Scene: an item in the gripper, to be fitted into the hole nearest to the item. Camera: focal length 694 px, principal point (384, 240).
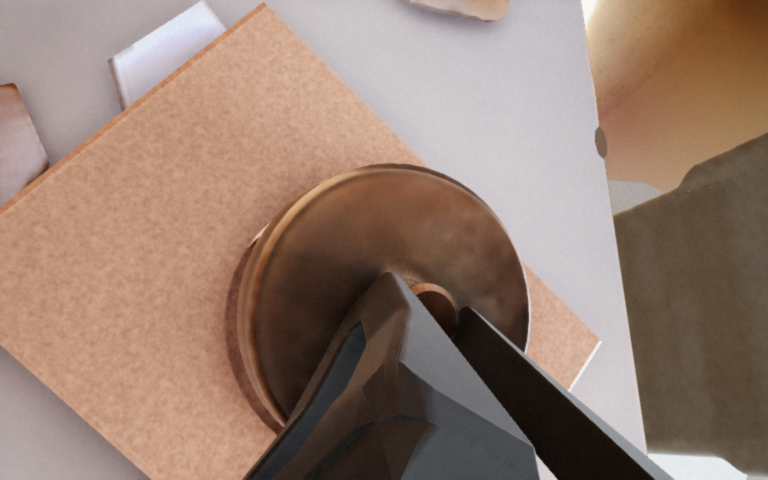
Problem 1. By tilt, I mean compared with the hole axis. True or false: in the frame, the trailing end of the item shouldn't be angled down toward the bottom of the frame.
True

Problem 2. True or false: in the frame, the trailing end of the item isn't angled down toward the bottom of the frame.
False

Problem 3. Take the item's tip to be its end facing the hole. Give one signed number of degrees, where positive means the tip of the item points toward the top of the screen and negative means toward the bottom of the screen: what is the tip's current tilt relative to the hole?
11
